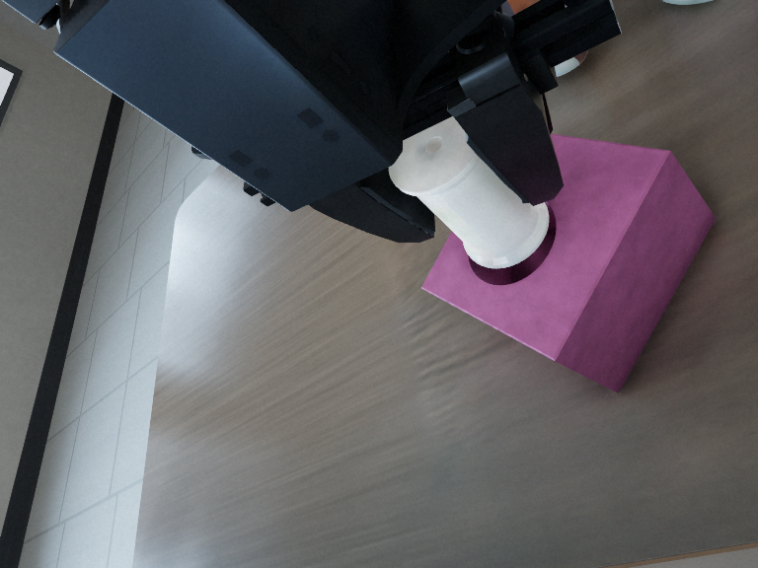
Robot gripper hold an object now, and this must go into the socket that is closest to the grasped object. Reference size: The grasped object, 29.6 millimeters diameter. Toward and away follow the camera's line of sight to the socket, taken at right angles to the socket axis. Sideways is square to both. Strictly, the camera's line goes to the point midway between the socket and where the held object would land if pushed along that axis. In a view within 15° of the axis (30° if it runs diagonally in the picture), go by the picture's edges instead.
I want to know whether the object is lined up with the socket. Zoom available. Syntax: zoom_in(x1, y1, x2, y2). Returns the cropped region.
zoom_in(350, 100, 630, 380)
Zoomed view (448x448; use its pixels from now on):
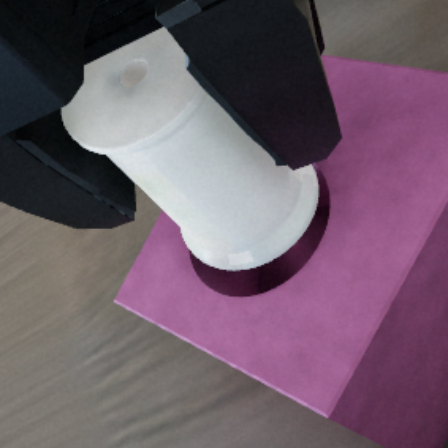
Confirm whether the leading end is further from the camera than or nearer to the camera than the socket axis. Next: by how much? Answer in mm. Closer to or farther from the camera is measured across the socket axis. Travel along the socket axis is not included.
further, 2.1 mm
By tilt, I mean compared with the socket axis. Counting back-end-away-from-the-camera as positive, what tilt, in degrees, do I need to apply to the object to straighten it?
4.5 degrees
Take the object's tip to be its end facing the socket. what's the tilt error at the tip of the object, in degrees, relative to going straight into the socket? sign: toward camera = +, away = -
-4.5°
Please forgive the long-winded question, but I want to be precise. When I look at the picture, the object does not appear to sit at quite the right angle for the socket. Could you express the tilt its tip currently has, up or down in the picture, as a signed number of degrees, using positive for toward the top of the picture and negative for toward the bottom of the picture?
-7.4°
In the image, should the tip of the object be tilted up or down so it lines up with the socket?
up
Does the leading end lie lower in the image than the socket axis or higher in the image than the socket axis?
higher
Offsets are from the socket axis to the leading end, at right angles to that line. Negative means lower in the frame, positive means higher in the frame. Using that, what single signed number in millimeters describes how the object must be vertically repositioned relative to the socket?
-1.8 mm
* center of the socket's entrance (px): (255, 222)
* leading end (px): (248, 205)
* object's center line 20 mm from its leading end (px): (206, 157)
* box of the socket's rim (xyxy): [188, 149, 330, 297]
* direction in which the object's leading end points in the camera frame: [0.57, 0.39, 0.72]
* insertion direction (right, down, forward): [0.69, 0.33, 0.65]
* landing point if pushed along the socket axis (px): (254, 210)
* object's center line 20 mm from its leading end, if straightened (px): (192, 164)
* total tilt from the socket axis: 8.6°
